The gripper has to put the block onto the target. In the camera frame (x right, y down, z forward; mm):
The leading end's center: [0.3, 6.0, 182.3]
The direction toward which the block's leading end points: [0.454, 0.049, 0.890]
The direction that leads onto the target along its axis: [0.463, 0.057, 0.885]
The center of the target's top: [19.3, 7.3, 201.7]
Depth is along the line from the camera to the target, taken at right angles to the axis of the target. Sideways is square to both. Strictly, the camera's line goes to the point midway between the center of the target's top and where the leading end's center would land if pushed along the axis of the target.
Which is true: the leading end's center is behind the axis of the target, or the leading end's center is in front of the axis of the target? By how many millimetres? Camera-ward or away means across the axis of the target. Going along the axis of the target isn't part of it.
behind, 8 mm
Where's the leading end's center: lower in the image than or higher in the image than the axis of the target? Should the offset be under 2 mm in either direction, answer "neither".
neither
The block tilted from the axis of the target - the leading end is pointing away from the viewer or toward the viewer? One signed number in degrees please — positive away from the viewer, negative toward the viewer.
0.6
